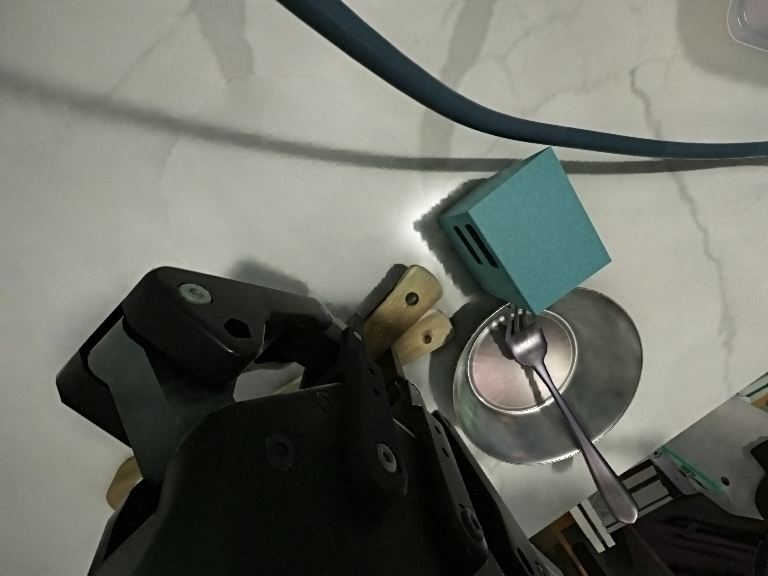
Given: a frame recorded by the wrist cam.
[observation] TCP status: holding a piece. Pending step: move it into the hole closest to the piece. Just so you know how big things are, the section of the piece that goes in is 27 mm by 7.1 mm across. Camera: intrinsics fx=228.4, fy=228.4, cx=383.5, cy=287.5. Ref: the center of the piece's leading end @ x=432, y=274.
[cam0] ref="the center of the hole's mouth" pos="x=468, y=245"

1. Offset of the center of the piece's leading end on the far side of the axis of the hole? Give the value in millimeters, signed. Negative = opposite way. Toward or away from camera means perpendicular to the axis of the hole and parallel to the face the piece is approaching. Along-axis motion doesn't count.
2.7
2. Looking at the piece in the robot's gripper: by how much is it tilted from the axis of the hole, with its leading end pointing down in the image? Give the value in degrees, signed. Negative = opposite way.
-8
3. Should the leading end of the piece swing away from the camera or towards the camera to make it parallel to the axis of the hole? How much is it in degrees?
0°
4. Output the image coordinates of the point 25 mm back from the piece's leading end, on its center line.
x=403, y=304
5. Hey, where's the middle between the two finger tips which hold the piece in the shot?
x=364, y=342
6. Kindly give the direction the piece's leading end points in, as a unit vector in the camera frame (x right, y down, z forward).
[0.69, -0.72, -0.08]
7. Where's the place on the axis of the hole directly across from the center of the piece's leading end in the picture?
x=432, y=273
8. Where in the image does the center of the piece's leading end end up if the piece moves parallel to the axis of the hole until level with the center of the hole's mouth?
x=467, y=247
